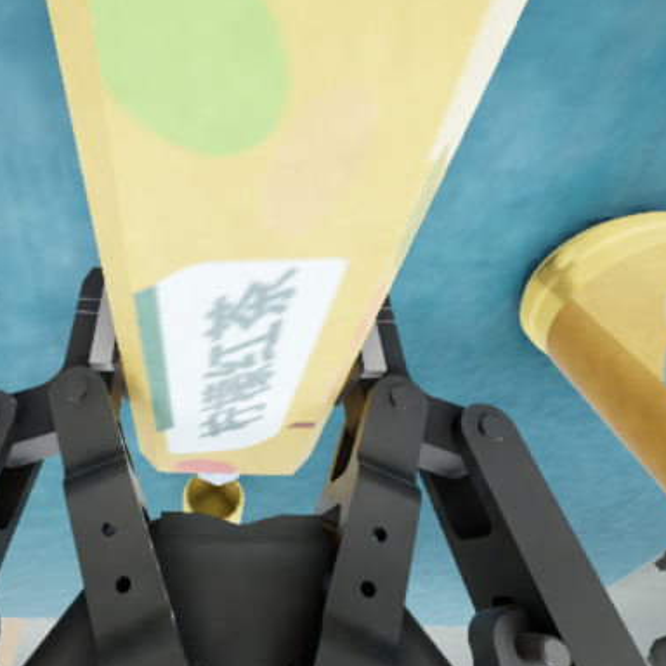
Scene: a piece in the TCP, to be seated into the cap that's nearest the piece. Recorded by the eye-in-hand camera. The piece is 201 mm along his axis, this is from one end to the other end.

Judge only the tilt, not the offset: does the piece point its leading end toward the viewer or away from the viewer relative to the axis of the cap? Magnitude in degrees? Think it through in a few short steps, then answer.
If it were straight, the piece would be seen about 34° from end-on
It's seen about 24° from end-on
Its rear end leans 34 - 24 = 10° toward the viewer, so its leading end points away from the viewer
So: 10° away
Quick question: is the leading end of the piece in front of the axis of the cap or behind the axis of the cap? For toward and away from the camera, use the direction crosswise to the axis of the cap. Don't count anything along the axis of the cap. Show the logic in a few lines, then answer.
Leading end at (218, 459), cap at (213, 494)
Gap along the axis ≈ 24.2 mm
Pushed straight in, it lands at (215, 488)
Its miss has a component of 6.4 px away from the viewer
Scale that way ≈ 1.91 px/mm
Offset = 6.4 / 1.91 = 3.4 mm
So: behind
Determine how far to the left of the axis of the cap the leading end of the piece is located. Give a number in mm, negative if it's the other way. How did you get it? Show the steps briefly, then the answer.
Leading end at (218, 459), cap at (213, 494)
Gap along the axis ≈ 24.2 mm
Pushed straight in, it lands at (215, 488)
Its miss has a component of 1.4 px to the right
Scale that way ≈ 2.07 px/mm
Offset = 1.4 / 2.07 = 0.7 mm
So: -0.7
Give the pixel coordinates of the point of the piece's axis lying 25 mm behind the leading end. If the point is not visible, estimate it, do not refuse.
(221, 433)
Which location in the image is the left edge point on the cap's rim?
(187, 491)
